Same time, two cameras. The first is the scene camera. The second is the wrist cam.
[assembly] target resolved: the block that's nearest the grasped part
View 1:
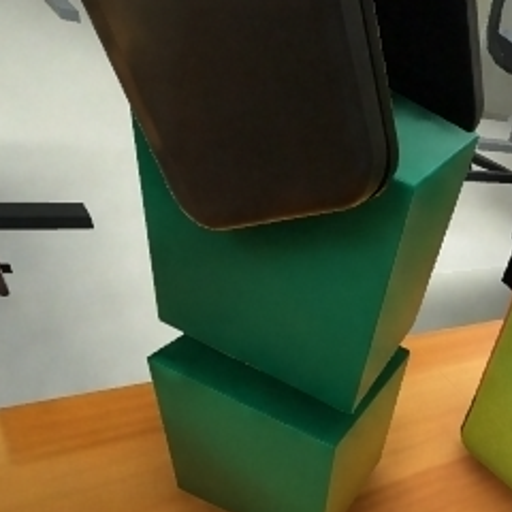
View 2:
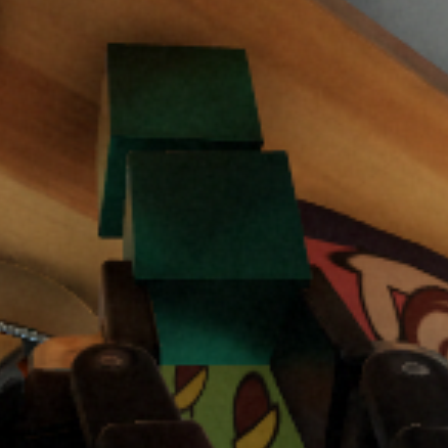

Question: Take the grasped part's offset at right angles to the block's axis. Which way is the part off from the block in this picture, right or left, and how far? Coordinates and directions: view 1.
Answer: Right, 1.2 mm
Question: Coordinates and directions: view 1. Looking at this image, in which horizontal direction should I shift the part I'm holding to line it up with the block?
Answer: To the left.
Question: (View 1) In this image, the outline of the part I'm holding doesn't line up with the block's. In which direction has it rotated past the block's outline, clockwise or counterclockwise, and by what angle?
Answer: Counterclockwise, 3°.
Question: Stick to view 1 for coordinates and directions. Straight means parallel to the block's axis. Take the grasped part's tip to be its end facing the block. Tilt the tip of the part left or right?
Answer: Right
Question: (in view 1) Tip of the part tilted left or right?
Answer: Left
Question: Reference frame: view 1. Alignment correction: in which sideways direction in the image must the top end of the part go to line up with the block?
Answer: Left
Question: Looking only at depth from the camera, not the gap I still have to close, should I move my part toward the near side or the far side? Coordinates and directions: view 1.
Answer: Toward the near side.
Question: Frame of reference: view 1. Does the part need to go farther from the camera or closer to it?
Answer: Closer to the camera, by 4.2 mm.
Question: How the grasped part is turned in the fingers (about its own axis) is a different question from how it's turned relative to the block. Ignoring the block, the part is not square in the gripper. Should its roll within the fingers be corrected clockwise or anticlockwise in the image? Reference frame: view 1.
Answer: Clockwise
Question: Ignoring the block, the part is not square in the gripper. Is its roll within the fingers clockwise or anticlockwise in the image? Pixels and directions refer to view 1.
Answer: Anticlockwise
